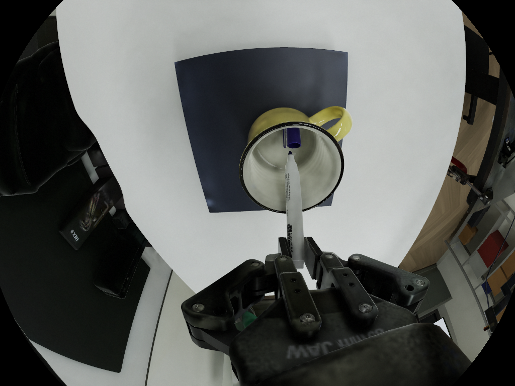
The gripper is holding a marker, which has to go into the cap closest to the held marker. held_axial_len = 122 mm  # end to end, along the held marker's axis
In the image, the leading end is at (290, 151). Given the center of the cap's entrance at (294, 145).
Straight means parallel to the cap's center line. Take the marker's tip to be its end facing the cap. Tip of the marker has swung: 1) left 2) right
1

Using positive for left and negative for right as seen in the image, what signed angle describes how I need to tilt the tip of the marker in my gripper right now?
-1.6°

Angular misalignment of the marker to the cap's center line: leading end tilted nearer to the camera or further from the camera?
further

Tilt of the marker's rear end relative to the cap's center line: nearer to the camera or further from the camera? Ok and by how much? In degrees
14.8 degrees nearer

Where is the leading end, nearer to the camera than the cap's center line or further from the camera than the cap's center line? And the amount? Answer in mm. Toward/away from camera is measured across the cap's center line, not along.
Can't tell exactly from this view: probably between 1.0 mm further and 13.0 mm further. I'd look again from closer, or from another side.
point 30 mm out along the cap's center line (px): (295, 171)
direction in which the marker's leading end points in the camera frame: [0.03, -0.90, 0.44]
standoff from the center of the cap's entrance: 4.9 mm
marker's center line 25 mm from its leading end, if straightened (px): (291, 172)
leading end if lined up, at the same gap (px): (294, 149)
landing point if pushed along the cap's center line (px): (289, 147)
